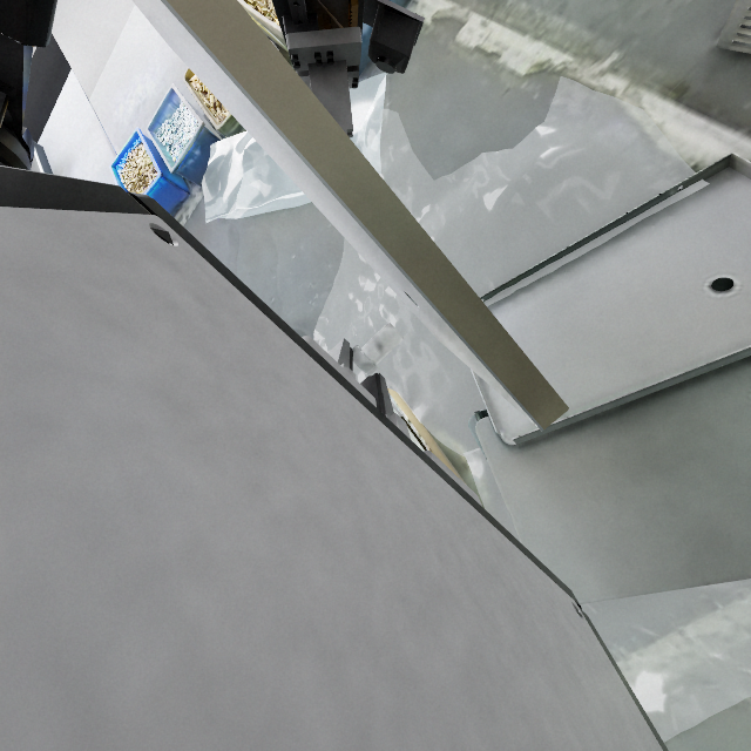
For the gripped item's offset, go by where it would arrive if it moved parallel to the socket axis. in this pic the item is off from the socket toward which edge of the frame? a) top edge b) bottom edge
b
